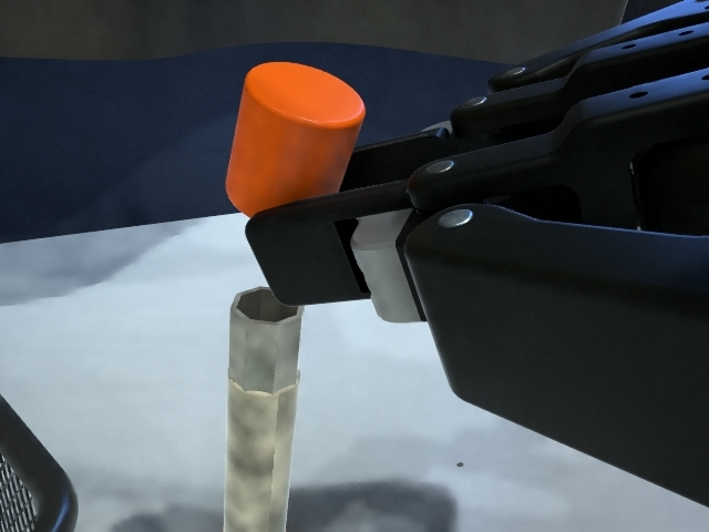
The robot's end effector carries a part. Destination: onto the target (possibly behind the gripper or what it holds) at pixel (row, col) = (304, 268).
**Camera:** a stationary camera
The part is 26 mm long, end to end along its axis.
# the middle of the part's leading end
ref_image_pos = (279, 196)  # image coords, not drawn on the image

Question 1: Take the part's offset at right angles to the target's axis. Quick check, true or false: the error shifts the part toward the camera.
True
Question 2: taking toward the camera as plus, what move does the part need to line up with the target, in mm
-3.4 mm
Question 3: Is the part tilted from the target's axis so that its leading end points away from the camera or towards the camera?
away
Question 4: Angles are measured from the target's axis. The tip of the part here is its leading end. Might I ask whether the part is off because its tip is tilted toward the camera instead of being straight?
No
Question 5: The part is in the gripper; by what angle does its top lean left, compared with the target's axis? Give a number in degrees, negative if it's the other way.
-10
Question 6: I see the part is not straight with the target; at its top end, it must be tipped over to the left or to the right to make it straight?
It must be tipped to the left.
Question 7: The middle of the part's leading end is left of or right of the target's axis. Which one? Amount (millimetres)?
right, 1.3 mm
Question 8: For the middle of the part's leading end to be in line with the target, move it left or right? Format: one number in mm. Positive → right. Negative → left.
-1.3
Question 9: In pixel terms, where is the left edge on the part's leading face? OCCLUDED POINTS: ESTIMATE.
(224, 185)
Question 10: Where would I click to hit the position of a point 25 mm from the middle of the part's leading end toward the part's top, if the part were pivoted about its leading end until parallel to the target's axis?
(285, 82)
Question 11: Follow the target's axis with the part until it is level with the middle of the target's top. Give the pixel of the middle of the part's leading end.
(273, 311)
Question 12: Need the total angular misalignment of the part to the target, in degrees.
18°
